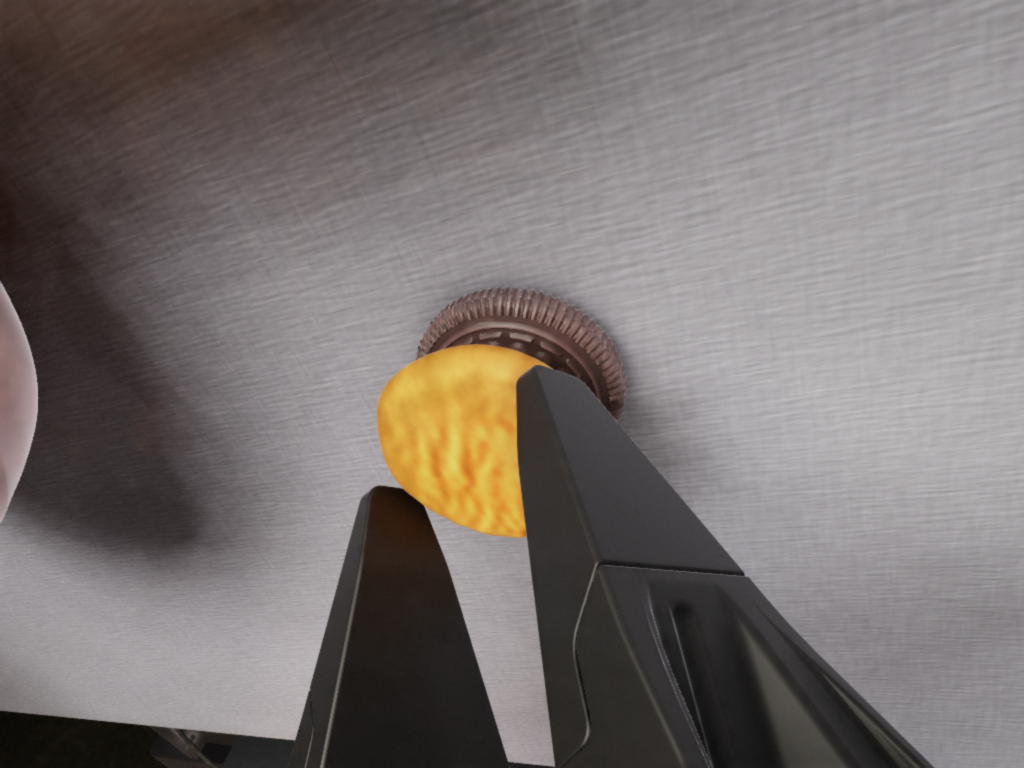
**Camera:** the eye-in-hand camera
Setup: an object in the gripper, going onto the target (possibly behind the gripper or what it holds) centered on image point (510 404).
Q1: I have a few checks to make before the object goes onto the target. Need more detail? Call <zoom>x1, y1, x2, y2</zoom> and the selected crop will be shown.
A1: <zoom>370, 280, 700, 610</zoom>
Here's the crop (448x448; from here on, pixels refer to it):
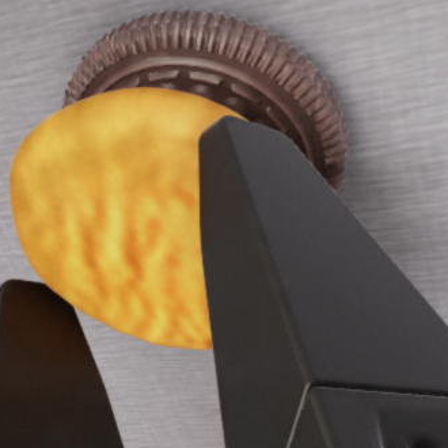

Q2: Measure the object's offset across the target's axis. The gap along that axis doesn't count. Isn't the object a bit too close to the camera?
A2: Yes

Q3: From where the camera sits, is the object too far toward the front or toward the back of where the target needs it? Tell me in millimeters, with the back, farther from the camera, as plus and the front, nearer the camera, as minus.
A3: -5.1 mm

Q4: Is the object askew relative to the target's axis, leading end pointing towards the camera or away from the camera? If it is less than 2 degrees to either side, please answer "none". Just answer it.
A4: none

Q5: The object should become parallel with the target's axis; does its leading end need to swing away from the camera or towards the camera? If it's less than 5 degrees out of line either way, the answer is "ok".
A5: ok

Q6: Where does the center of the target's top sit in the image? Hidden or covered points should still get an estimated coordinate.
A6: (191, 168)

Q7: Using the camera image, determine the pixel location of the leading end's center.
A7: (174, 216)

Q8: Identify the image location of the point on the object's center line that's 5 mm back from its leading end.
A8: (164, 242)

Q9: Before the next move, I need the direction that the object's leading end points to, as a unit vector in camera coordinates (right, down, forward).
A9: [0.26, -0.62, 0.74]

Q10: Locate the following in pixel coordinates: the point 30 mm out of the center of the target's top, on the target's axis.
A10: (134, 325)

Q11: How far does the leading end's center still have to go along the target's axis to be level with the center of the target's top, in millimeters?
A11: 15.1 mm

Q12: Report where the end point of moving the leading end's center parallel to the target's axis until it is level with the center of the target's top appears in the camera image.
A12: (200, 144)

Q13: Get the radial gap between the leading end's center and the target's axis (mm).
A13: 5.1
